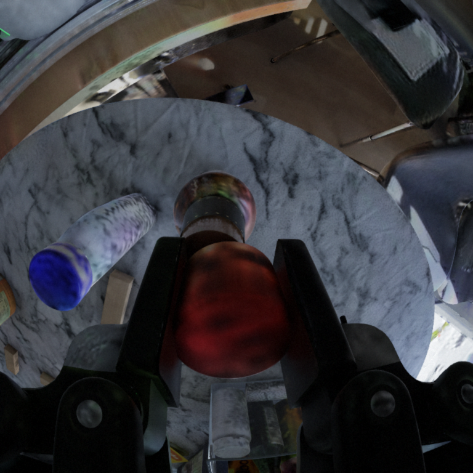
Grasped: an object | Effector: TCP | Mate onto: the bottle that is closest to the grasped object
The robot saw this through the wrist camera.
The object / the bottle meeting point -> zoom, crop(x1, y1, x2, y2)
crop(120, 210, 320, 410)
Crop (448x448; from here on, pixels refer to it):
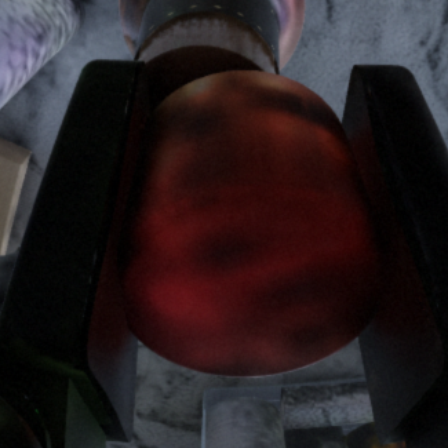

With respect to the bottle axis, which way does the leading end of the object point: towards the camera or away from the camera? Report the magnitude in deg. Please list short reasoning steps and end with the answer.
Leading end at (242, 169)
20 mm back along its center line: (253, 293)
If it were straight, that would be at (251, 276)
The difference has a component of 18.2 px away from the camera
At about 8.58 px/mm, that's 18.2 / 8.58 = 2.1 mm
Its tail end leans asin(2.1 / 20) = 6° that way, so its leading end points towards the camera
Final answer: 6° towards

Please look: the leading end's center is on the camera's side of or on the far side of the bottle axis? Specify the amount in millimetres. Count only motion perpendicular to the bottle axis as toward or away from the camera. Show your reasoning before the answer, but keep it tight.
Leading end at (242, 169), bottle at (201, 130)
Gap along the axis ≈ 3.1 mm
Pushed straight on, it lands at (241, 157)
Its miss has a component of 27.1 px away from the camera
Scale that way ≈ 7.4 px/mm
Offset = 27.1 / 7.4 = 3.7 mm
Final answer: 3.7 mm to the far side

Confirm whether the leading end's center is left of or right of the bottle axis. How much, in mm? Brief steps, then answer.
Leading end at (242, 169), bottle at (201, 130)
Gap along the axis ≈ 3.1 mm
Pushed straight on, it lands at (241, 157)
Its miss has a component of 39.9 px right
Scale that way ≈ 8.2 px/mm
Offset = 39.9 / 8.2 = 4.9 mm
Final answer: 4.9 mm right

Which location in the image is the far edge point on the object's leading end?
(241, 249)

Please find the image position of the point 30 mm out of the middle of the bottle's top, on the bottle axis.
(189, 297)

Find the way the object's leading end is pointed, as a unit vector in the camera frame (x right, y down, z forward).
[-0.08, -0.38, 0.92]

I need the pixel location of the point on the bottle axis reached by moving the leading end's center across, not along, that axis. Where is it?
(200, 141)
